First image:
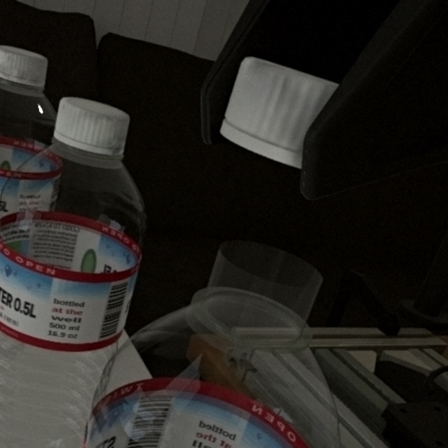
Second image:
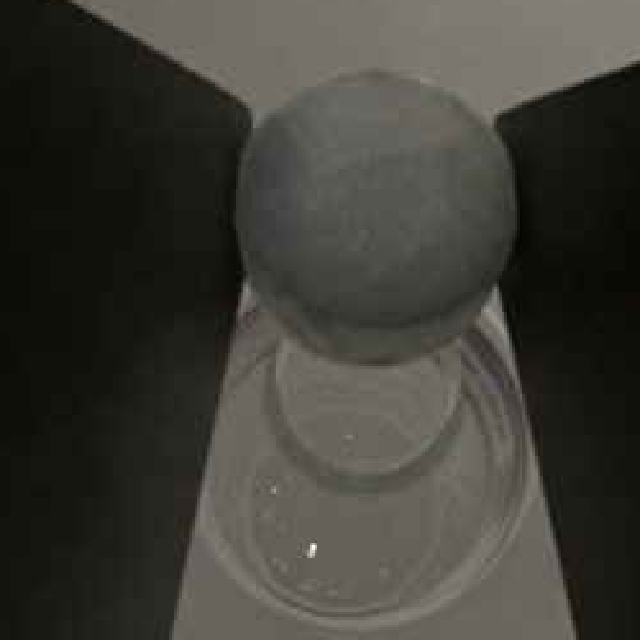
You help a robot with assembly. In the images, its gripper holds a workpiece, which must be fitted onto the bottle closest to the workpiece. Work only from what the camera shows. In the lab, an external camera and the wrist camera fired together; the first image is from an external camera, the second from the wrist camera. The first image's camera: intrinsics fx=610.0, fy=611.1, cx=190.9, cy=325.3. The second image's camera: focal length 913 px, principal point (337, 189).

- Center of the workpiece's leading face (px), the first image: (288, 152)
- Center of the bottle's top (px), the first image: (252, 314)
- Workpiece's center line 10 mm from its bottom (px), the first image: (306, 101)
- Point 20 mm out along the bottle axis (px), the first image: (280, 236)
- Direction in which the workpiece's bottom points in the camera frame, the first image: [-0.28, 0.86, 0.43]
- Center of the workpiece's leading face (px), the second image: (370, 242)
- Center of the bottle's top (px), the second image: (364, 387)
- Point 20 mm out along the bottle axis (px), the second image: (371, 353)
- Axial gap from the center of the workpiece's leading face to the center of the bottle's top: 38.3 mm
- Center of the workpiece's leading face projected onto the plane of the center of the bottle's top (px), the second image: (357, 335)
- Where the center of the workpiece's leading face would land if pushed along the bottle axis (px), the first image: (231, 319)
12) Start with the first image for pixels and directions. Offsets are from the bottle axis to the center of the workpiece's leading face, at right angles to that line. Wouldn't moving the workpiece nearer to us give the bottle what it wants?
No
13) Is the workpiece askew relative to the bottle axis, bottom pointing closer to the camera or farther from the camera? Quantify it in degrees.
0°
